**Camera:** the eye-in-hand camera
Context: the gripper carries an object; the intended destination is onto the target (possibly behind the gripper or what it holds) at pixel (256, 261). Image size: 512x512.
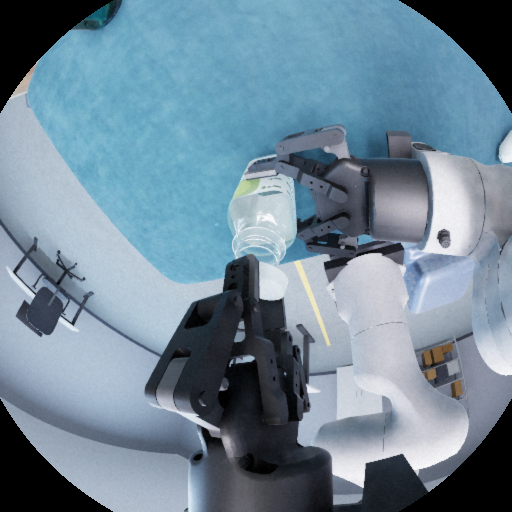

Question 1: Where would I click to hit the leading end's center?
[264, 276]
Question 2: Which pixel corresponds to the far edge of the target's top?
[255, 274]
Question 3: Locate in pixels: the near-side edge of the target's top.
[258, 245]
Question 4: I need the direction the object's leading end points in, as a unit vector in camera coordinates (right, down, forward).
[0.32, -0.78, 0.54]
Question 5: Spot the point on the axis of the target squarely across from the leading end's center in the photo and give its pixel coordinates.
[255, 266]
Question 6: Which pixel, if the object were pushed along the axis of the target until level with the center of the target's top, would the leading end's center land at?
[264, 270]
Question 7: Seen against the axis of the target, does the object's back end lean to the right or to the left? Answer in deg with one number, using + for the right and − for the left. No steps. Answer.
-11
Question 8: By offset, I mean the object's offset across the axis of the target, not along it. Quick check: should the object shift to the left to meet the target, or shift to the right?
It should shift to the left.
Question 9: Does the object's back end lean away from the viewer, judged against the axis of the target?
Yes
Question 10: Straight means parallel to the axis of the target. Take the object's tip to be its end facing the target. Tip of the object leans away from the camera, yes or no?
No
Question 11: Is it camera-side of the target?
No.
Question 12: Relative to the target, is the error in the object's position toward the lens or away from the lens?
Away from the lens
